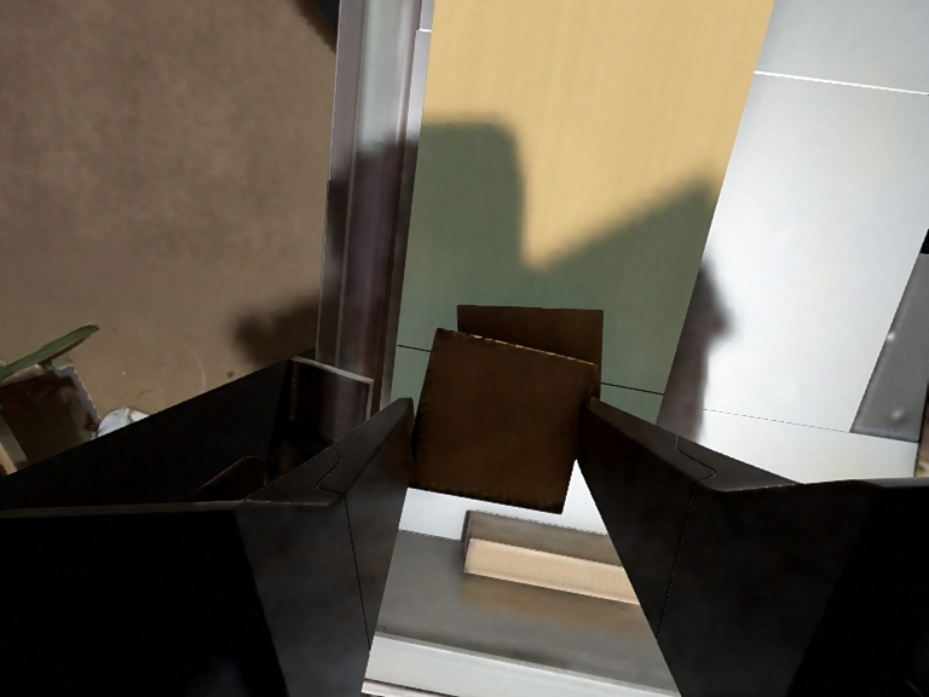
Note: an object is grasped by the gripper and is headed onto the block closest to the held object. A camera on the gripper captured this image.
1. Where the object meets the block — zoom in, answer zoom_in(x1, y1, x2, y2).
zoom_in(230, 120, 670, 560)
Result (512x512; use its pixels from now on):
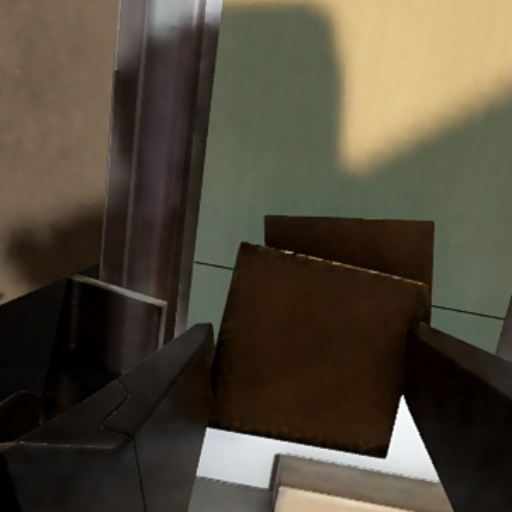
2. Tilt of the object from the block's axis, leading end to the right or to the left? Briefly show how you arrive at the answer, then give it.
Leading end at [303, 339]
10 mm back along its center line: [306, 354]
If it were straight, that would be at [303, 353]
The difference has a component of 2.5 px to the right
At about 4.06 px/mm, that's 2.5 / 4.06 = 0.6 mm
Its tail end leans asin(0.6 / 10) = 3° that way, so its leading end points to the left
Final answer: Left
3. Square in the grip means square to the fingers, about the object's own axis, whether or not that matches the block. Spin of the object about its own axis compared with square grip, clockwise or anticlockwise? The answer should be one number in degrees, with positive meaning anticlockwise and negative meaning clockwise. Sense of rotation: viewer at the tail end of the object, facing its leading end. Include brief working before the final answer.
Across its leading end, its midline runs from [218, 320] to [386, 357]
Square in the fingers, that would run from [216, 340] to [390, 337]
So it's rolled about 15° clockwise
Final answer: -15
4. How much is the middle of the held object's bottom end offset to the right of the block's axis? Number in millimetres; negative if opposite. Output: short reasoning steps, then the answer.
Leading end at [303, 339], block at [348, 296]
Gap along the axis ≈ 7.5 mm
Pushed straight on, it lands at [303, 329]
Its miss has a component of 50.2 px to the left
Scale that way ≈ 3.55 px/mm
Offset = 50.2 / 3.55 = 14.1 mm
Final answer: -14.1
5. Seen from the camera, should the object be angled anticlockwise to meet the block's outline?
Yes
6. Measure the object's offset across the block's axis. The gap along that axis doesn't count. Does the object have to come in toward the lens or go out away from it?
in
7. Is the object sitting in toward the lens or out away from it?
out
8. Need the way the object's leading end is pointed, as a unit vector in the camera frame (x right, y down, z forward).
[0.00, -0.22, 0.98]
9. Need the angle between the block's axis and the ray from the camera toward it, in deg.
17 deg
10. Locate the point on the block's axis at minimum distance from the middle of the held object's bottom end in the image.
[351, 303]
